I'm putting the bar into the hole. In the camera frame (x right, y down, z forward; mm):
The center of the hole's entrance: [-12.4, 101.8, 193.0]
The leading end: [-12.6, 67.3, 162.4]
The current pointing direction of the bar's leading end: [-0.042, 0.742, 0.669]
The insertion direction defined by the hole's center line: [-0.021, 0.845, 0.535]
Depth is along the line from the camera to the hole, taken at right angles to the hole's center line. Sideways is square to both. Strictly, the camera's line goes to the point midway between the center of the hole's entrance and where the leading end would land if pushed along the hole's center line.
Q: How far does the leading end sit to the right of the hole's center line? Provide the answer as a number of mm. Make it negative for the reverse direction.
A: -1.8

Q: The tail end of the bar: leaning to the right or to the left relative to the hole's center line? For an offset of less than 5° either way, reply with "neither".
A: neither

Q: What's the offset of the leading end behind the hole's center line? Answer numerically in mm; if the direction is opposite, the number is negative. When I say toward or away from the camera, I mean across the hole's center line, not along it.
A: -7.3

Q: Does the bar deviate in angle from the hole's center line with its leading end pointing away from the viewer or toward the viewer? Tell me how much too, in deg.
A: 10° away
